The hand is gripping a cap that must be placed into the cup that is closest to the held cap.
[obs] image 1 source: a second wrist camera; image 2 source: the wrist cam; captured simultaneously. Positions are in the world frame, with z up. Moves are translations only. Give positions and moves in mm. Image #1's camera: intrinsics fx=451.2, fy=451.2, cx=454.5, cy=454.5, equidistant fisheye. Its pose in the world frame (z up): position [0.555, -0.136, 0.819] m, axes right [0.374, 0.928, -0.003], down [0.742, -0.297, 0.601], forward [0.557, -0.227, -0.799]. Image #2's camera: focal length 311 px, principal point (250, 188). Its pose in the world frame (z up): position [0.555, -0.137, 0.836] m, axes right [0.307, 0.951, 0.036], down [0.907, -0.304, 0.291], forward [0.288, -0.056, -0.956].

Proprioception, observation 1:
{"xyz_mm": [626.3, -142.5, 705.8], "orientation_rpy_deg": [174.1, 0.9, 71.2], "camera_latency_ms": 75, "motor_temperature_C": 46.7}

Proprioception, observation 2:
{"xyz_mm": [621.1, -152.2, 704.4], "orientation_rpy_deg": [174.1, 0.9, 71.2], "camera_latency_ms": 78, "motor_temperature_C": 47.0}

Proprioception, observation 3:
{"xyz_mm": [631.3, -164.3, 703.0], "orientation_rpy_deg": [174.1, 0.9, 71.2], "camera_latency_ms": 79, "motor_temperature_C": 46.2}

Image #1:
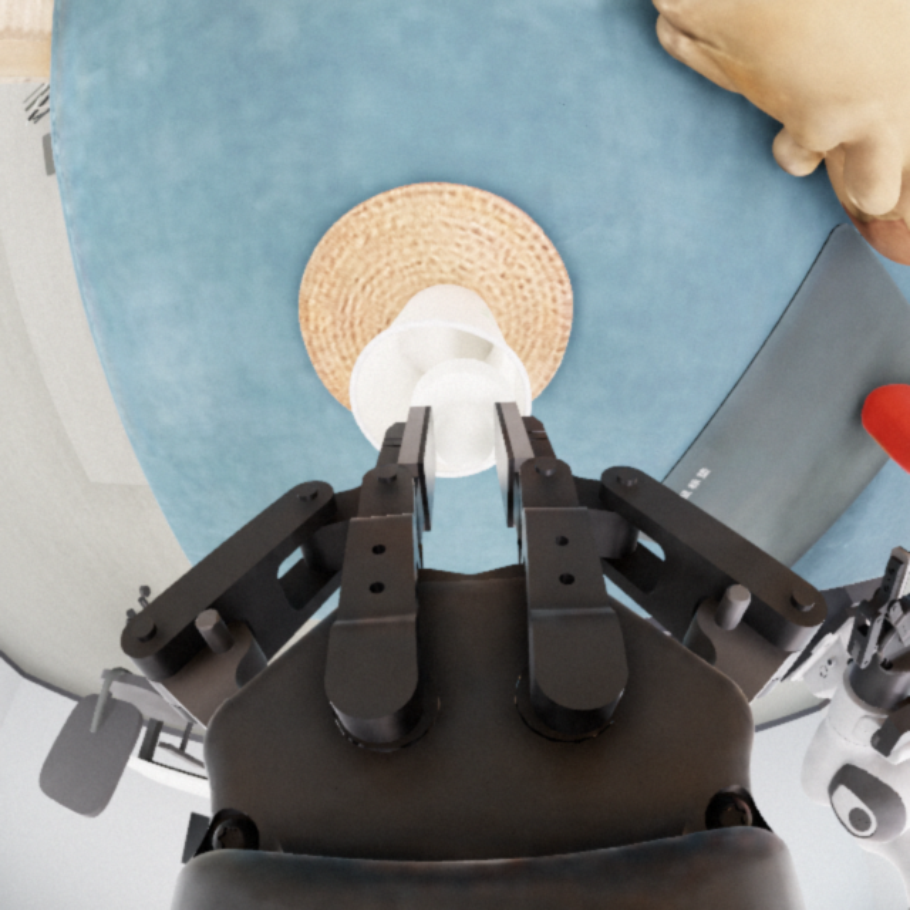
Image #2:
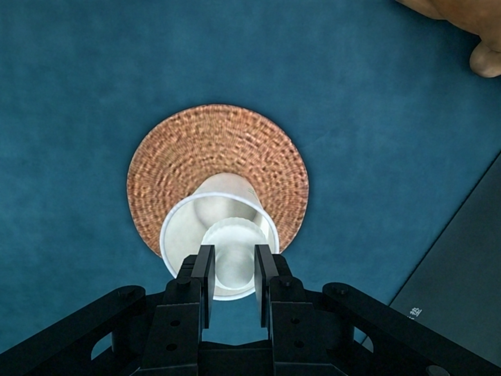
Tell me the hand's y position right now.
-164.3 mm
